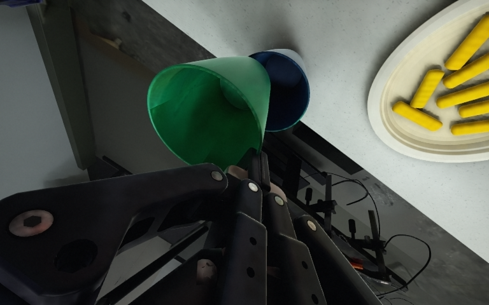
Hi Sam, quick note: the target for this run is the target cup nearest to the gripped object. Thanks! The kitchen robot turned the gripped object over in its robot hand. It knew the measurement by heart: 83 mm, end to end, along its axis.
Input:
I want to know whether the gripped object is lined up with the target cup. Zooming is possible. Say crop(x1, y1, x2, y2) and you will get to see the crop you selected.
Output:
crop(130, 0, 350, 220)
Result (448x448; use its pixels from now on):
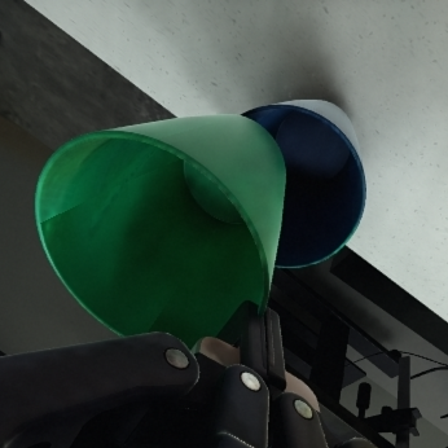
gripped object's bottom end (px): (232, 173)
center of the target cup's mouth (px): (278, 197)
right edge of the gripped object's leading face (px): (286, 180)
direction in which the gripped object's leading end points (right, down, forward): [0.32, -0.61, 0.72]
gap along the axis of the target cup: 1.9 mm
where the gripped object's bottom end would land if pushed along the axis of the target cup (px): (234, 172)

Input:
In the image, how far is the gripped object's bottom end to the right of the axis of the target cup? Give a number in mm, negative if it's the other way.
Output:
-22.4

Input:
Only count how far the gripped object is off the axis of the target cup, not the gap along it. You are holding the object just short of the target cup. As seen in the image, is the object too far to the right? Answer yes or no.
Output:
No

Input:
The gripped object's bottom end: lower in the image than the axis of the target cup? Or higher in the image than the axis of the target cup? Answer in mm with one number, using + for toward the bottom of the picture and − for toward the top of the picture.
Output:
-9.1

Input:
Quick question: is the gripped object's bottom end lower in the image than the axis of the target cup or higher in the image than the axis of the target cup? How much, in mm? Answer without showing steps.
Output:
higher, 9.1 mm

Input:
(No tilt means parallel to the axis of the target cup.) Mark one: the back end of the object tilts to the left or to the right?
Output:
right
